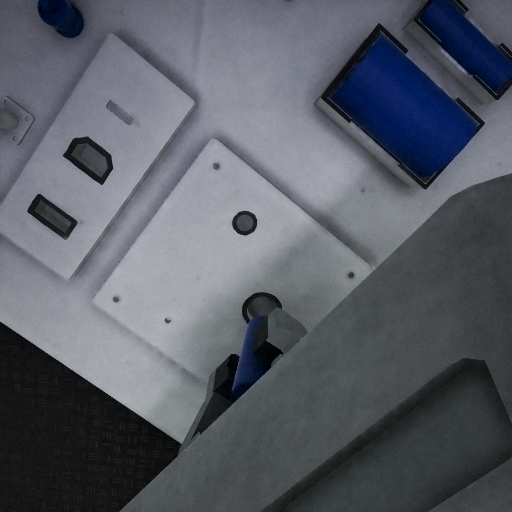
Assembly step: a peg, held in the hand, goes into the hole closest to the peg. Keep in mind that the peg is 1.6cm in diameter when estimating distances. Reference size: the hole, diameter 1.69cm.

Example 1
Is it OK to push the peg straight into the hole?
Not yet. Tilt the peg's rear end 5° right and 6° towards the camera, pivoting on its leading end. Then guide it straight in.
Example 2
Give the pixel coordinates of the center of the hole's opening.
(262, 311)
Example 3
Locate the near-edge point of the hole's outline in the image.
(262, 296)
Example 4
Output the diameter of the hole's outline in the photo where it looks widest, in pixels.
31
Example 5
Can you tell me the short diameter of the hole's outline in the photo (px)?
29
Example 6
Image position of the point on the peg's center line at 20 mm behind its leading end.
(259, 353)
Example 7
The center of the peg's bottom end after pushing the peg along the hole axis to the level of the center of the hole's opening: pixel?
(262, 311)
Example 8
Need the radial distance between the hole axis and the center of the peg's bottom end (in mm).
0
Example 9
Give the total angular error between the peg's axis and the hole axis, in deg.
8
